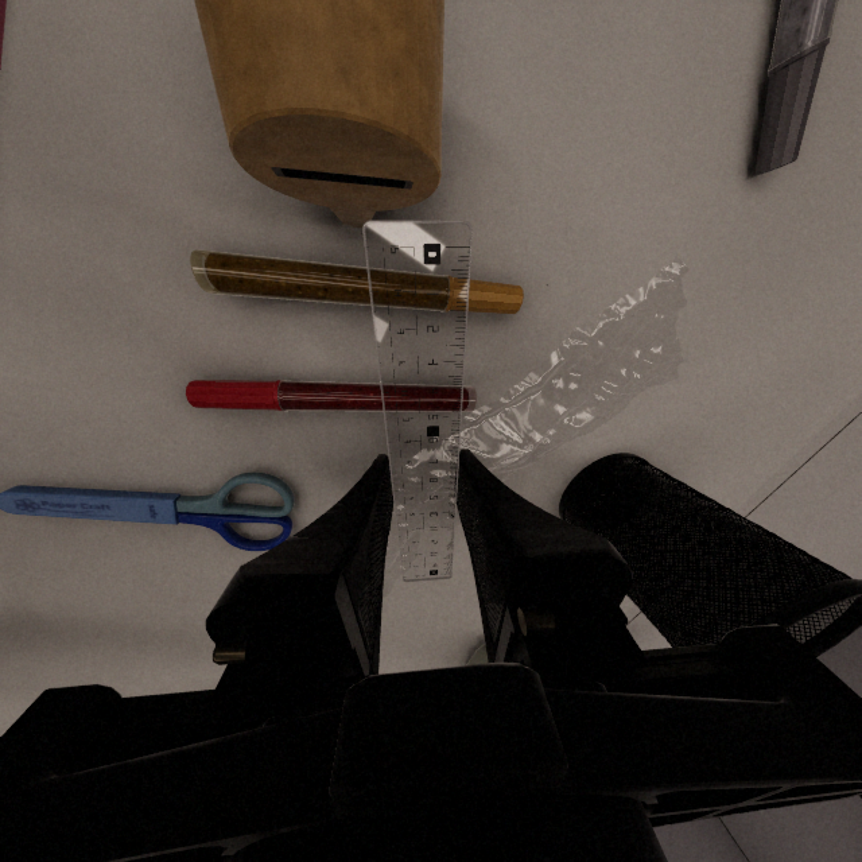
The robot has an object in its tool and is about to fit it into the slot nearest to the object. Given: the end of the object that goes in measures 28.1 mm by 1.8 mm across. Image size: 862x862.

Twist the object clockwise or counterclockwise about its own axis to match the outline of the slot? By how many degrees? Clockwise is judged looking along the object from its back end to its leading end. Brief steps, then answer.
Across its leading end, its midline runs from (363, 220) to (471, 221)
Matched to the slot, that would run from (362, 219) to (469, 222)
So it's rolled about 7° counterclockwise
Final answer: clockwise, 7°
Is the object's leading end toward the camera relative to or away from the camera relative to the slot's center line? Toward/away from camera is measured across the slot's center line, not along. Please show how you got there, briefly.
Leading end at (418, 220), slot at (346, 178)
Gap along the axis ≈ 10.7 mm
Pushed straight in, it lands at (417, 163)
Its miss has a component of 21.6 px toward the camera
Scale that way ≈ 1.94 px/mm
Offset = 21.6 / 1.94 = 11.1 mm
Final answer: toward
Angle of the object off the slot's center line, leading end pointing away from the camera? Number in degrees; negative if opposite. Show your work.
Leading end at (418, 220)
50 mm back along its center line: (422, 402)
If it were straight, that would be at (419, 407)
The difference has a component of 4.5 px away from the camera
At about 1.03 px/mm, that's 4.5 / 1.03 = 4.4 mm
Its back end leans asin(4.4 / 50) = 5° that way, so its leading end points toward the camera
Final answer: -5
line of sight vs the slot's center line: 71°
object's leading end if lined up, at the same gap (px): (351, 229)
